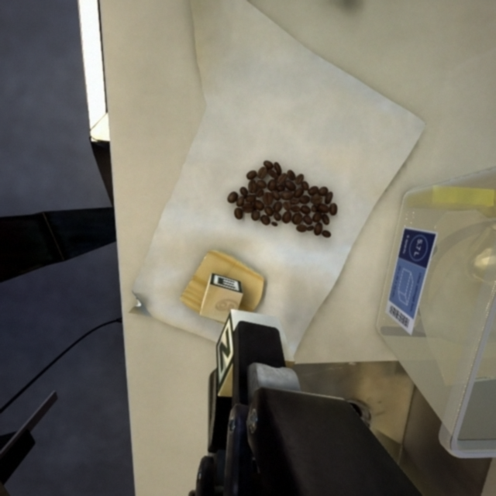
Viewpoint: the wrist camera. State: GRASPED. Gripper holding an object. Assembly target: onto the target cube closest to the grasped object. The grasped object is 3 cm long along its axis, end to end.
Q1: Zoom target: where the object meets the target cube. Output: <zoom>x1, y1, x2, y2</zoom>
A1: <zoom>170, 250, 320, 400</zoom>
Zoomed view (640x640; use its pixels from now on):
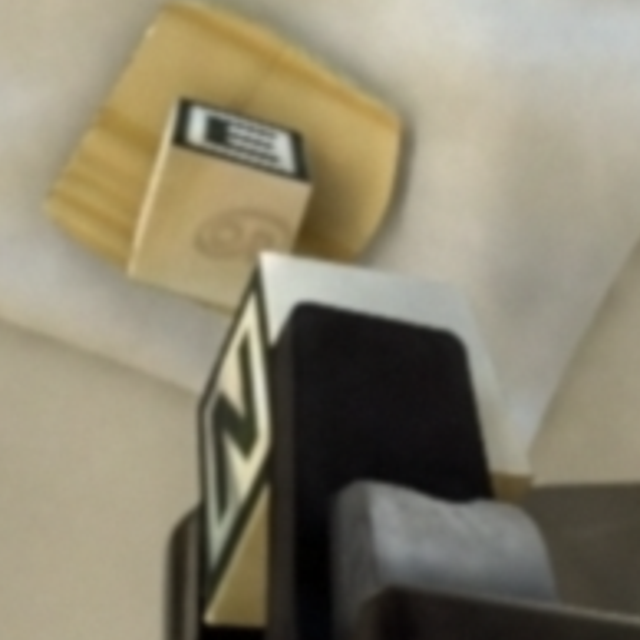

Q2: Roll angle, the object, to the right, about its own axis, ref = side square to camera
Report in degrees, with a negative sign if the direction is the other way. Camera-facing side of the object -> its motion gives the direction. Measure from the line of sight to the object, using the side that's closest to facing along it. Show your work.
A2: Across its leading end, its midline runs from (226, 331) to (425, 361)
Square to the camera, that would run from (223, 369) to (432, 325)
So it's rolled about 27° to the right
So: +27

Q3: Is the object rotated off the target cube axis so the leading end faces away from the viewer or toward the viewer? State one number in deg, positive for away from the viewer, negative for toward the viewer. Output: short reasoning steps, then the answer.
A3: If it were straight, the object would be seen about 31° from end-on
It's seen about 47° from end-on
Its rear end leans 47 - 31 = 16° away from the viewer, so its leading end points toward the viewer
So: -16

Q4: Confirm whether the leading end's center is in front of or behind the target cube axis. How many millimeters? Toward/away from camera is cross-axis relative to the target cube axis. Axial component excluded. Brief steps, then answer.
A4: Leading end at (328, 347), target cube at (219, 234)
Gap along the axis ≈ 55.4 mm
Pushed straight on, it lands at (302, 189)
Its miss has a component of 38.2 px toward the viewer
Scale that way ≈ 4.86 px/mm
Offset = 38.2 / 4.86 = 7.9 mm
So: 7.9 mm in front

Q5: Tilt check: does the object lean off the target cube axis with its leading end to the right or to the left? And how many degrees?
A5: 3 degrees left
